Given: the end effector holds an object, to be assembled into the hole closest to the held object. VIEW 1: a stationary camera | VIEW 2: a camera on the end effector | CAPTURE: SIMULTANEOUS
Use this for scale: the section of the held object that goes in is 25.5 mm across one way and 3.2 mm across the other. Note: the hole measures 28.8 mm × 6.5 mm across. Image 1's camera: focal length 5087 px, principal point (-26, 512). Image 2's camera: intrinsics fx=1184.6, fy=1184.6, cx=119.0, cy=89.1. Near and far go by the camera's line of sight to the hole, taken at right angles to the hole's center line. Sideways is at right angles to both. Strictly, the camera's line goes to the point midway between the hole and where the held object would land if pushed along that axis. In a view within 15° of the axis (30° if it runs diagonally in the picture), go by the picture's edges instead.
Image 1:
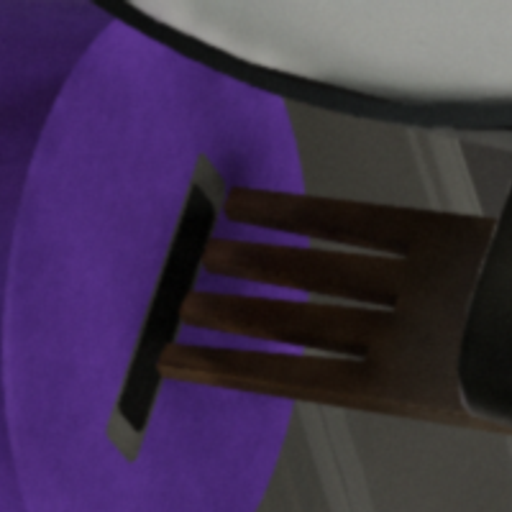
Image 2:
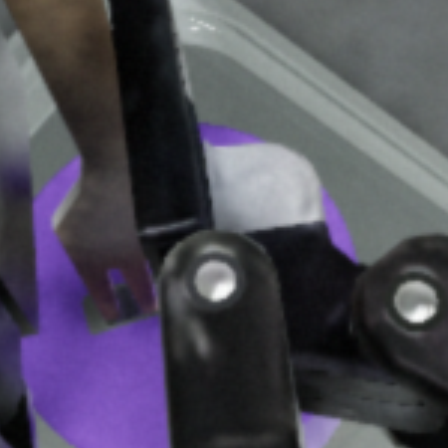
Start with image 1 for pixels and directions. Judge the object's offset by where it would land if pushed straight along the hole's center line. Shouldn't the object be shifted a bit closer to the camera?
No
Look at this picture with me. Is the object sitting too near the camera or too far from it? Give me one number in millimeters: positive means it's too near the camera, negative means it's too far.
+2.5 mm
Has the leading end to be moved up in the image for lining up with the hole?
no
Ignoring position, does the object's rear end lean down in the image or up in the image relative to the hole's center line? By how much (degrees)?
down, 3 deg
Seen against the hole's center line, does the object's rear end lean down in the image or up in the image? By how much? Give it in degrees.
down, 3 deg
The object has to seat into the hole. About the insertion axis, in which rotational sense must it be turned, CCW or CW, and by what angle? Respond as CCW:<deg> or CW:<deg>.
CCW:7
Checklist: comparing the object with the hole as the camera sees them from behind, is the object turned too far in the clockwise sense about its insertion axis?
Yes
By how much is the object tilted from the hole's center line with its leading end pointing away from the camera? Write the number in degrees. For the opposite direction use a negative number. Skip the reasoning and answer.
-3
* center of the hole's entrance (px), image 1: (167, 307)
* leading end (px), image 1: (195, 280)
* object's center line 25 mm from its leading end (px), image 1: (404, 311)
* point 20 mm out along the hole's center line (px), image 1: (329, 322)
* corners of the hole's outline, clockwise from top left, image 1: (194, 180), (216, 209), (140, 436), (116, 408)
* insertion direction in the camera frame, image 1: [-0.85, -0.10, 0.51]
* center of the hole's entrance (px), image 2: (175, 287)
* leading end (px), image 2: (168, 302)
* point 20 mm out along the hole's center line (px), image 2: (160, 255)
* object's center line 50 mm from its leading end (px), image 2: (125, 185)
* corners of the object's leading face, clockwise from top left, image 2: (102, 306), (233, 282), (235, 298), (104, 321)
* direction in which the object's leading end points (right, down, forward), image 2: [0.16, 0.50, 0.85]
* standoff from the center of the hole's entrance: 4.5 mm
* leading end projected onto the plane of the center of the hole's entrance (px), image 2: (171, 308)
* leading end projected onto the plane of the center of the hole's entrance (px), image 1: (159, 277)
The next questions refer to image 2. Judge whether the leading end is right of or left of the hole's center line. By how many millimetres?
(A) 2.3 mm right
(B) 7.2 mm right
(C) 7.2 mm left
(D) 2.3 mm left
D
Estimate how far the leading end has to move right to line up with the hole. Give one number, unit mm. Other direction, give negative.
2.3
